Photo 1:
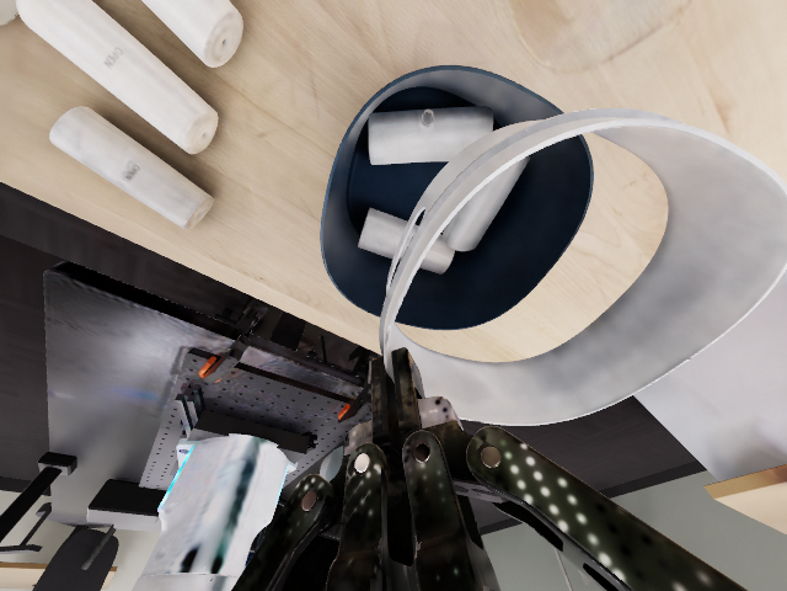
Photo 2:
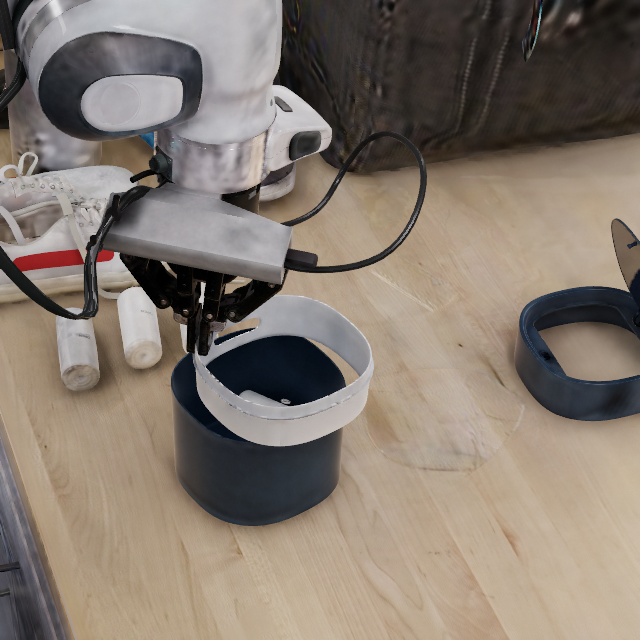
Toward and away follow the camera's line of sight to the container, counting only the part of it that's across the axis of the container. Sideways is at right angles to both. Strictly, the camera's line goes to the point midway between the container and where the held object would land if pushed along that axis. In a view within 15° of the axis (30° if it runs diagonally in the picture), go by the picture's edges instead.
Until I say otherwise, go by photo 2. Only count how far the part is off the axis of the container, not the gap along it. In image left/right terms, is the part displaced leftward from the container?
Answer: No
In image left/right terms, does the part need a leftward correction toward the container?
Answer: Yes
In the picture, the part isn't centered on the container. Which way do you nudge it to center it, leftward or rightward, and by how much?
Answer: Leftward, 19.3 mm
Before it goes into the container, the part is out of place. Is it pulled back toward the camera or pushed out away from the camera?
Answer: Pulled back
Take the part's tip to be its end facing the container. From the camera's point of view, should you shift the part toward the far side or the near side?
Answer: The far side
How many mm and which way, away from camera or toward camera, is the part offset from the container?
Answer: 28.5 mm toward the camera.
